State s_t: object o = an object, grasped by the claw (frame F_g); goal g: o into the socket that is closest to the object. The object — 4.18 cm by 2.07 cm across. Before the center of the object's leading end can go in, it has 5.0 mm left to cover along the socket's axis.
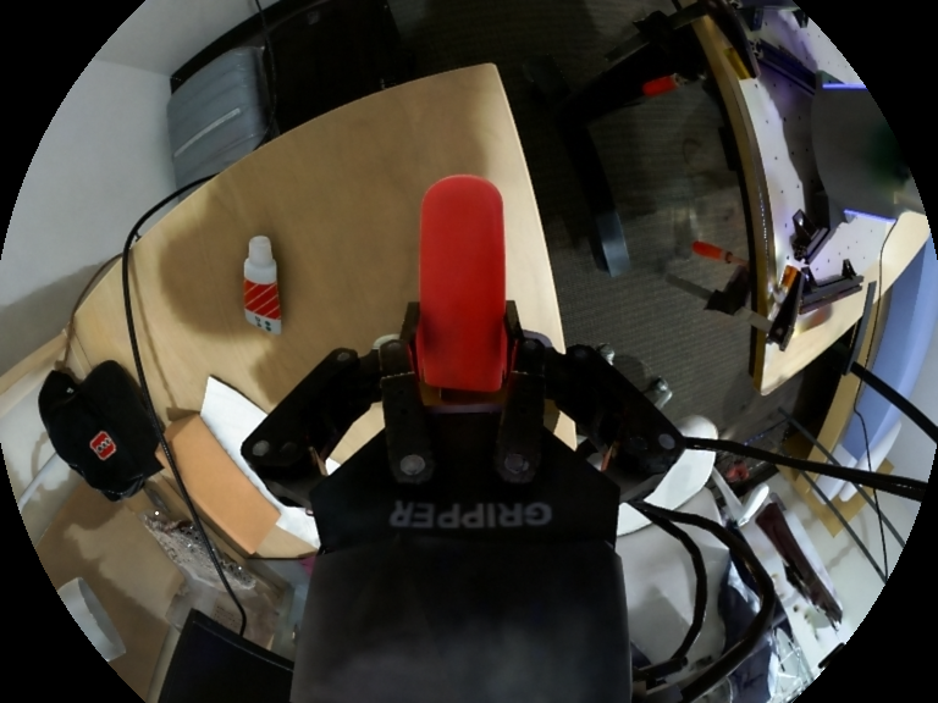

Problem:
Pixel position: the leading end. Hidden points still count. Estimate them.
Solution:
(463, 376)

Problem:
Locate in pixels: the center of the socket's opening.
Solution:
(479, 385)

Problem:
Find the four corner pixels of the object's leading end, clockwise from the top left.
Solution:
(431, 361), (502, 368), (500, 393), (422, 385)

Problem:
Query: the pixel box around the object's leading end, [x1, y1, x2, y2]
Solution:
[422, 361, 502, 393]

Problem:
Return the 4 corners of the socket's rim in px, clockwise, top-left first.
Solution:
(439, 372), (515, 369), (522, 399), (439, 403)

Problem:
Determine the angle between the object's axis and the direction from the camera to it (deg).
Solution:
48.5

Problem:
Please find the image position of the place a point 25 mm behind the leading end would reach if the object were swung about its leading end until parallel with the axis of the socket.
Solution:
(463, 341)

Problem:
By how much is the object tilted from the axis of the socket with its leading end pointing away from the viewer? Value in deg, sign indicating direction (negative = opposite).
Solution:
-3.5

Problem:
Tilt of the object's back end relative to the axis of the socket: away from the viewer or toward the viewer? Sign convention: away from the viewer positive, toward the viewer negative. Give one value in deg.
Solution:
3.5

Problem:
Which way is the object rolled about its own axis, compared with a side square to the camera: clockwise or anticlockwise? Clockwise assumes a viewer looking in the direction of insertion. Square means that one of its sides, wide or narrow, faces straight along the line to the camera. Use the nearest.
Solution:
clockwise

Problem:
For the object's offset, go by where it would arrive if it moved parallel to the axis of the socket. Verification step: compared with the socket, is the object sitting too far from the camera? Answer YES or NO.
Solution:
YES

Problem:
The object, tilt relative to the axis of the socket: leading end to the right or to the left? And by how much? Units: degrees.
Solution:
0.1° left

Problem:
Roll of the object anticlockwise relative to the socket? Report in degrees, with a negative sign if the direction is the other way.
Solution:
-11.4

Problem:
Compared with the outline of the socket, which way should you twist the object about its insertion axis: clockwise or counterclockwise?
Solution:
Twist it counterclockwise.

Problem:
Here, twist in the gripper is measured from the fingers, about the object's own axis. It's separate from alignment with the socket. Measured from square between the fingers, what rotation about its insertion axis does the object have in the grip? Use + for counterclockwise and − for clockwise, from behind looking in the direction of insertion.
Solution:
-9.2°
